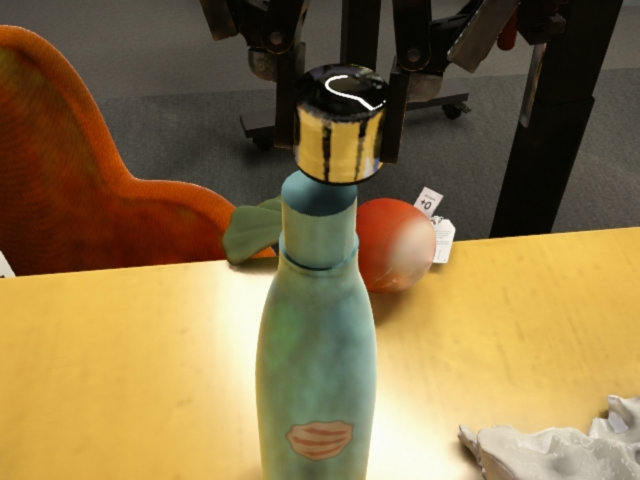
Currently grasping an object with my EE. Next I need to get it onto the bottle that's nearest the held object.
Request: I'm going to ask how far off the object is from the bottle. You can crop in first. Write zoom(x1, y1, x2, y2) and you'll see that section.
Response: zoom(240, 80, 430, 270)
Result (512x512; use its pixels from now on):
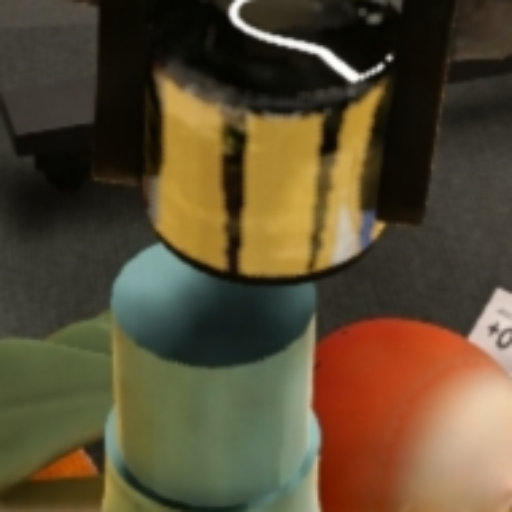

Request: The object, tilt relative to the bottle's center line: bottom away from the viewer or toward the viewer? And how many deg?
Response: 0 degrees

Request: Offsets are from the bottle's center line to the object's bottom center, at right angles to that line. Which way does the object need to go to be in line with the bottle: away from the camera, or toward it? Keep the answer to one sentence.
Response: It needs to go toward the camera.

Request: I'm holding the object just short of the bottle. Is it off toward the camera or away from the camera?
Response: It's off away from the camera.

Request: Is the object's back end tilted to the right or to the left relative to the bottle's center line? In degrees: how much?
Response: 0 degrees

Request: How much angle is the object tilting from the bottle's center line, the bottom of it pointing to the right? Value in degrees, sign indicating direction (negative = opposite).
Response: 0

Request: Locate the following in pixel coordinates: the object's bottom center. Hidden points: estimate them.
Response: (266, 208)

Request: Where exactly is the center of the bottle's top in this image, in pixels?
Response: (213, 296)

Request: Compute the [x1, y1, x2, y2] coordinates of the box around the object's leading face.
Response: [147, 136, 384, 287]

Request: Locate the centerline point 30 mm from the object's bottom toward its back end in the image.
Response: (273, 43)

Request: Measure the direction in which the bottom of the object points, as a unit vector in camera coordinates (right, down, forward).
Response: [-0.02, 0.70, 0.71]

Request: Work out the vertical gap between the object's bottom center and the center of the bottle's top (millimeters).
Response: 14.2 mm

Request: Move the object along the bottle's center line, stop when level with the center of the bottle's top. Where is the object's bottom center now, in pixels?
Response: (263, 278)

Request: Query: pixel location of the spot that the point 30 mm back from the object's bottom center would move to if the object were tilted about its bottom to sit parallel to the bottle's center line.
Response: (272, 44)
